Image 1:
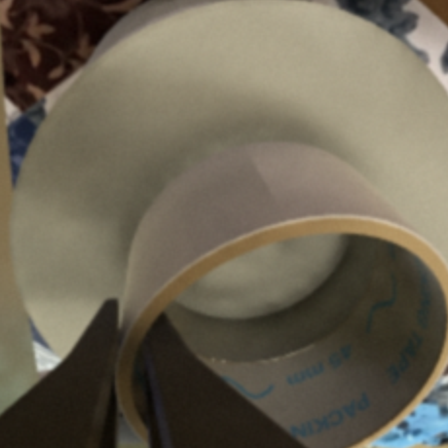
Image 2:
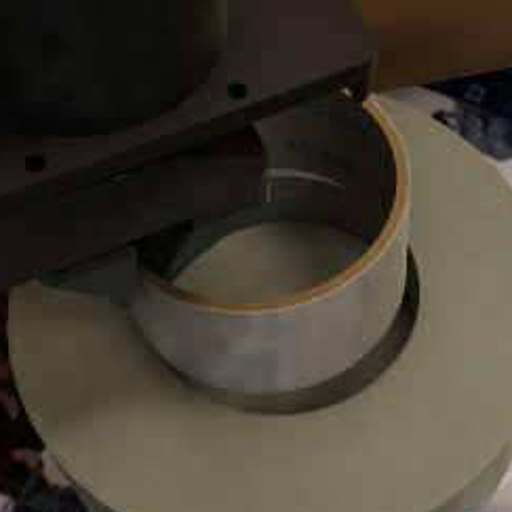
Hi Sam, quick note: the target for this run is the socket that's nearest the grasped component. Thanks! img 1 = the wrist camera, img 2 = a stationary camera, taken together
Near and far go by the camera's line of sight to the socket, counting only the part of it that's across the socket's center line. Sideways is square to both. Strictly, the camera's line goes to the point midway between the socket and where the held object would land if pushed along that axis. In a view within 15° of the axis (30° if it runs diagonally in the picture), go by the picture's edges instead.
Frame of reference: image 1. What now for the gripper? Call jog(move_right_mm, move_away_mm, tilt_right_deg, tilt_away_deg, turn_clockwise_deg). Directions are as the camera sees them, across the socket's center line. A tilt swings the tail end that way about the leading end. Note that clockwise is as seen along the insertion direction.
jog(0.4, 4.2, 0, 1, 0)
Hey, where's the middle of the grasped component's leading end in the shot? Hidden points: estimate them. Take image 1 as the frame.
(264, 273)
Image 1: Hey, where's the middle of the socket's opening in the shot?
(263, 269)
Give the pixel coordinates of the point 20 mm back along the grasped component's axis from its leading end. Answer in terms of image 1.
(277, 314)
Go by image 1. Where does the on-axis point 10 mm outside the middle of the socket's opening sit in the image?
(270, 288)
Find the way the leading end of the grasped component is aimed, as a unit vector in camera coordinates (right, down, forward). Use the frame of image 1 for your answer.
[0.09, -0.43, 0.90]
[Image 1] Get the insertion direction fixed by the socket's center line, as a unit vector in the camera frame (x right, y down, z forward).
[0.08, -0.45, 0.89]
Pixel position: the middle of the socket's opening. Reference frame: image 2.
(281, 288)
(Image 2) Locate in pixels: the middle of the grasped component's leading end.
(268, 269)
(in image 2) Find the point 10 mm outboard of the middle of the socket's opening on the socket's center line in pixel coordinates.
(279, 271)
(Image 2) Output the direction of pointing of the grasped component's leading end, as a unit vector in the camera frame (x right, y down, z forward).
[0.01, 0.50, 0.86]
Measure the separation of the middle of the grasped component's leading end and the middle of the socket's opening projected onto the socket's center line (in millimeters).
7.6
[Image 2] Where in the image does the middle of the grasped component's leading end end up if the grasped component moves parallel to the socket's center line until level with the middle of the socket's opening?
(269, 282)
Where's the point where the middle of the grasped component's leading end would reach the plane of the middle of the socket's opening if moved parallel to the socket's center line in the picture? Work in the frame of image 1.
(259, 260)
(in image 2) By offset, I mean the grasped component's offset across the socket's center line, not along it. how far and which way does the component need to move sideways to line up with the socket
3.2 mm right
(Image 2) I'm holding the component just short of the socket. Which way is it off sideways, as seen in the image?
Left.
